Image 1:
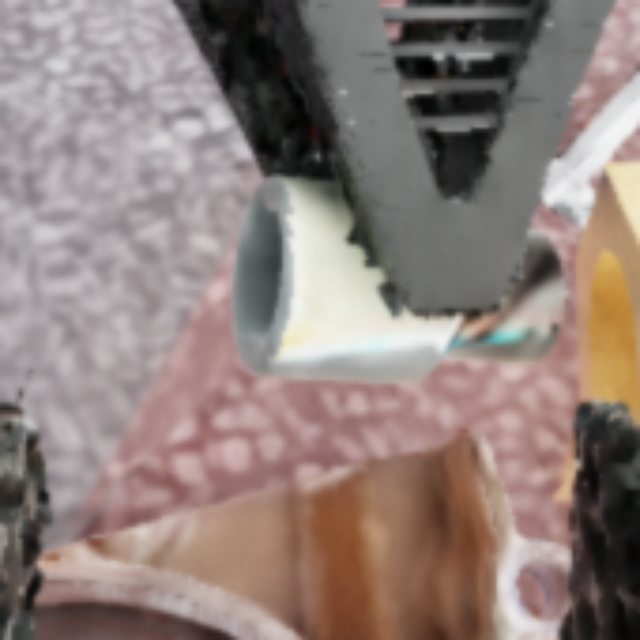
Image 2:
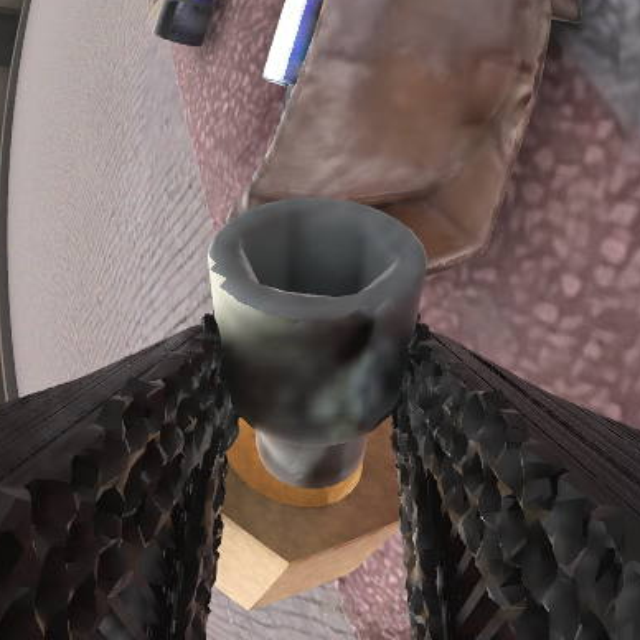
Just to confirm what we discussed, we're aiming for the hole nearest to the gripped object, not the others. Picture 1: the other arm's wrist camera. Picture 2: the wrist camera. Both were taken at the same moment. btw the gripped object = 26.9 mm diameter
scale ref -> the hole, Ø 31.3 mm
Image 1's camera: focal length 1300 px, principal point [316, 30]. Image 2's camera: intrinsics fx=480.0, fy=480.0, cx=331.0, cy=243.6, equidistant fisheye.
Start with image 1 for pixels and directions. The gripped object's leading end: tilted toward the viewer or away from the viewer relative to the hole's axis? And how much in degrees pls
20 degrees away
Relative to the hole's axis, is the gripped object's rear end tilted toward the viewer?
yes
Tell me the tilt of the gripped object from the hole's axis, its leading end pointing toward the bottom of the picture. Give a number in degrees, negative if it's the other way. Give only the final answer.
4
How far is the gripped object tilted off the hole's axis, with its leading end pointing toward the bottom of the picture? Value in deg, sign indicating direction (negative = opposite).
4
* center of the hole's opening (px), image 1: [611, 359]
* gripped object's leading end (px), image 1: [534, 297]
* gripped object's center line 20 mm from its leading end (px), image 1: [410, 286]
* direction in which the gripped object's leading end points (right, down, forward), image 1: [0.94, 0.14, 0.31]
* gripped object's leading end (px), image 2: [311, 444]
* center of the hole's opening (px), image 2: [293, 442]
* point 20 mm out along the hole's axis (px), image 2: [329, 378]
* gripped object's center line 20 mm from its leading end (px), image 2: [313, 371]
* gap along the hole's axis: 11 mm
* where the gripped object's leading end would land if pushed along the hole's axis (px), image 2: [291, 476]
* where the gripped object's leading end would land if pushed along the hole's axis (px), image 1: [609, 296]
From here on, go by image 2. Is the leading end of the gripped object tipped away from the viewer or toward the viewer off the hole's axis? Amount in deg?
12 degrees away
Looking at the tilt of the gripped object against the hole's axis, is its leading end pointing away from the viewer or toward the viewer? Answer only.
away
